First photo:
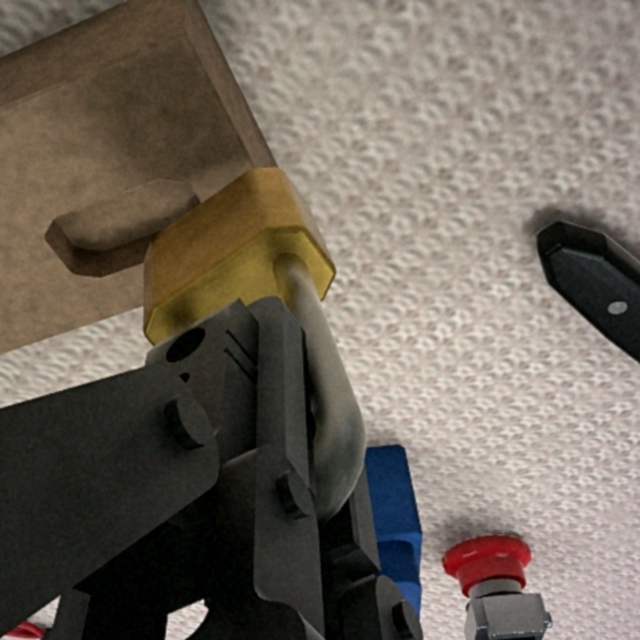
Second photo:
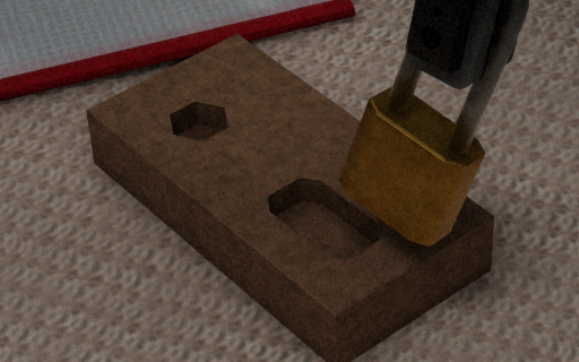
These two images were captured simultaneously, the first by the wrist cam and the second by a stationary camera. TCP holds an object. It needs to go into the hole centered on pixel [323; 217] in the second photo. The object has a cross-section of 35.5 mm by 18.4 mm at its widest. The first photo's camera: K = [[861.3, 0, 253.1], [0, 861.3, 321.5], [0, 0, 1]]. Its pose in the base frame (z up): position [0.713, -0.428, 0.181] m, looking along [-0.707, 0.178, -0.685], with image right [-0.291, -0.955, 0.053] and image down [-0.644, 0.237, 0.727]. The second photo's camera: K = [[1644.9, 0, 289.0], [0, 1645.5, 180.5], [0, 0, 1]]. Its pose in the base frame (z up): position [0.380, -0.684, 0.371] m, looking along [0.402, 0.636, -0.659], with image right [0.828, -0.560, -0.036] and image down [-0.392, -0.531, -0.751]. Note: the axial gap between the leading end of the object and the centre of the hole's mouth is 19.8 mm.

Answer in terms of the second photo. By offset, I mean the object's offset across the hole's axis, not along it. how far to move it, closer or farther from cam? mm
farther, 17.2 mm
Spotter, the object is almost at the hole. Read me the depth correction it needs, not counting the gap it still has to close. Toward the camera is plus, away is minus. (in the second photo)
-17.2 mm
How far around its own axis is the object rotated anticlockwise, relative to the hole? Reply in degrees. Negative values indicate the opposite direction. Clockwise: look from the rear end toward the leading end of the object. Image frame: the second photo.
11
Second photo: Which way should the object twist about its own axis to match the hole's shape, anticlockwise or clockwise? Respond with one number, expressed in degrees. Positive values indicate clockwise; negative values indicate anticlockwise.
11
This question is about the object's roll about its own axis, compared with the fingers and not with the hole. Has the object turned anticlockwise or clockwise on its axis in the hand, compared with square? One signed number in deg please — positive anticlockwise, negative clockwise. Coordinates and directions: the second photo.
1
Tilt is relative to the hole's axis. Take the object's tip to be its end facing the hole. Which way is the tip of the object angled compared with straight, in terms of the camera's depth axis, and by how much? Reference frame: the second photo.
Toward the camera, 3°
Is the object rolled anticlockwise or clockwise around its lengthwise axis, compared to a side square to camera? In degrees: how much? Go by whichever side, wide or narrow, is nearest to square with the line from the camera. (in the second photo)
clockwise, 22°
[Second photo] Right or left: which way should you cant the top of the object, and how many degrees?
Left, 17 degrees
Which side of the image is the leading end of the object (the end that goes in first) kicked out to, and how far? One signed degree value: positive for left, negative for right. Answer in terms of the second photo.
17°
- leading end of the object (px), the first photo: (226, 234)
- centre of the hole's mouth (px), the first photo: (128, 230)
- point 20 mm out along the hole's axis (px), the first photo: (123, 289)
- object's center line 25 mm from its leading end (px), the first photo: (236, 288)
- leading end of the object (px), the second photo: (393, 206)
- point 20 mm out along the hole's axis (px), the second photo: (321, 169)
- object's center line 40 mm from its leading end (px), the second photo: (437, 101)
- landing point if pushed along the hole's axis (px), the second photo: (393, 254)
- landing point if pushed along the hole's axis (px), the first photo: (223, 177)
